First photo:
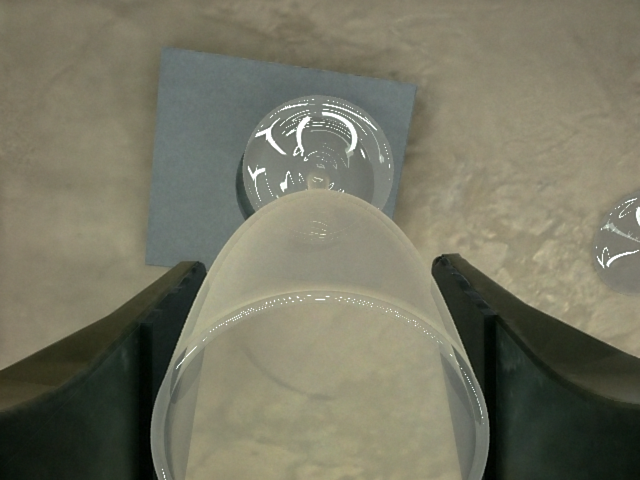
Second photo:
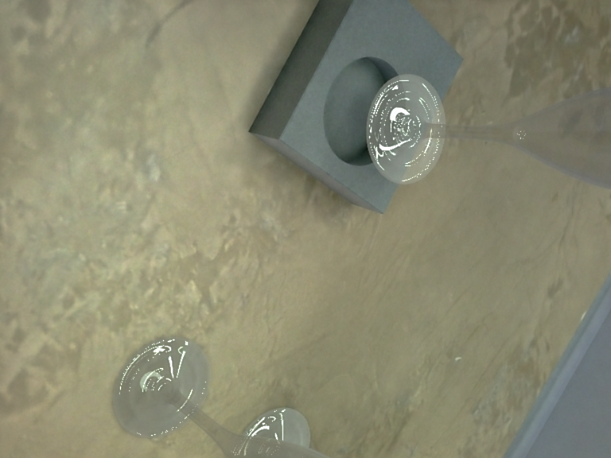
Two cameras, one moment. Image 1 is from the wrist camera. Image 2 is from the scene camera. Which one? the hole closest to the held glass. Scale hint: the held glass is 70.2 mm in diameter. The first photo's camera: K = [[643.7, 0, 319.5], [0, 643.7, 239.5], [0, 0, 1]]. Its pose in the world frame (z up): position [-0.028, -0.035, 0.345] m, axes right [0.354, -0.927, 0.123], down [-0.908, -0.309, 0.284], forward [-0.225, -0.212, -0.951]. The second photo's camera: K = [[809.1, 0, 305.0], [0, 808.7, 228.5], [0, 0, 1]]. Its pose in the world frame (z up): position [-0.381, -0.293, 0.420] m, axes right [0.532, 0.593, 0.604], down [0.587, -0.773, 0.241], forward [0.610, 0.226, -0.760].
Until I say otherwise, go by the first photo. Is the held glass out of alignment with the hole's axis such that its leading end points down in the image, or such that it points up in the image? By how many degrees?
1 deg up
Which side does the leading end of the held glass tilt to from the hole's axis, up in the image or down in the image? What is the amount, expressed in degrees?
1 deg up
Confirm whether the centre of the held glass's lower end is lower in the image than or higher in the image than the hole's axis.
Higher
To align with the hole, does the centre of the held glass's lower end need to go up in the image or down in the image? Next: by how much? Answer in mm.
12.8 mm down
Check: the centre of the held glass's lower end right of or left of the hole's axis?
Right
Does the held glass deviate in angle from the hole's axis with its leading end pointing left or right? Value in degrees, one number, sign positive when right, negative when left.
+7
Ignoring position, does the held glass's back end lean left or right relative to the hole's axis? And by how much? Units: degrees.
7 deg left
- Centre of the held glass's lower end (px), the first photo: [318, 171]
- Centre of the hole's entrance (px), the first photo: [305, 186]
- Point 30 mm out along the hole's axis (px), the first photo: [312, 199]
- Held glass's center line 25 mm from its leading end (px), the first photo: [318, 183]
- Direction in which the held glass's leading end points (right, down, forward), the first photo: [0.00, -0.31, 0.95]
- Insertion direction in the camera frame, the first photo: [-0.12, -0.28, 0.95]
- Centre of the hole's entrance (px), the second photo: [366, 112]
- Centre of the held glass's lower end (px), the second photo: [404, 129]
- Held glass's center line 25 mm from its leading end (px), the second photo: [434, 130]
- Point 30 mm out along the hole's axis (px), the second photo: [397, 118]
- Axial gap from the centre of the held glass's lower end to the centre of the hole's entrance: 26.9 mm
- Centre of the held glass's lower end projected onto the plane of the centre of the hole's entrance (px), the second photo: [376, 123]
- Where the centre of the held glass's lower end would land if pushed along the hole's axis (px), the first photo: [311, 161]
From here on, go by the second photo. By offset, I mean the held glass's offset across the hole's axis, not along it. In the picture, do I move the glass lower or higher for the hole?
Move it higher in the picture.
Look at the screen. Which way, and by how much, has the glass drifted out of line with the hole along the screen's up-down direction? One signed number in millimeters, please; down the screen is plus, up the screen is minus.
+6.0 mm
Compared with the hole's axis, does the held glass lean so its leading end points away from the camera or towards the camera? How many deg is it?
0 deg
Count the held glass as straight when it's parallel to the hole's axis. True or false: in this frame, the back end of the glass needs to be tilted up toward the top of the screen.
False
